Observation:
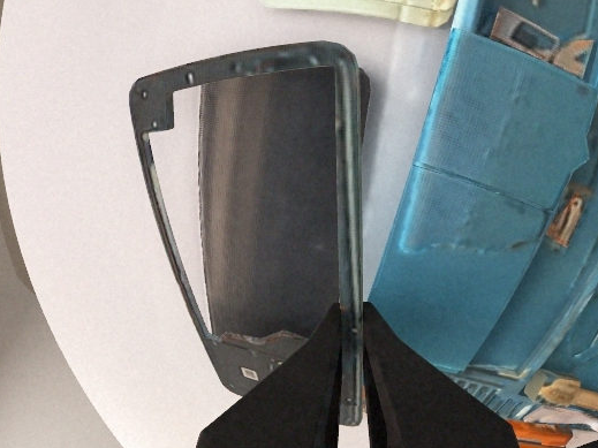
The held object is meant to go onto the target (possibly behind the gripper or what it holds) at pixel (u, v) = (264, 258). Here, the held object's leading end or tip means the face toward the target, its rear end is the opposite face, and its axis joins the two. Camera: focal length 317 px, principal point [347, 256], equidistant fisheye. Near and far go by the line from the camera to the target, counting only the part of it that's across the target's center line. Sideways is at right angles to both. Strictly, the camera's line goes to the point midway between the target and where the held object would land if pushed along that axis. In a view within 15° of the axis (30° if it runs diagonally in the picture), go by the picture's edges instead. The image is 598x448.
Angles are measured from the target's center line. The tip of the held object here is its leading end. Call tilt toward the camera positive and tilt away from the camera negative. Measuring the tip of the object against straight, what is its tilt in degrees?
+4.8°
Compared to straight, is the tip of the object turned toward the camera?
Yes
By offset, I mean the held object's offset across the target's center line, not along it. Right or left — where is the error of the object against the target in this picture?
Right
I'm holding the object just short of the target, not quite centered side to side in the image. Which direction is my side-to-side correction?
Leftward.
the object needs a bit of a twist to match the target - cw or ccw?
cw
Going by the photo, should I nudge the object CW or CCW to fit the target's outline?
Nudge it 9.6° CW.
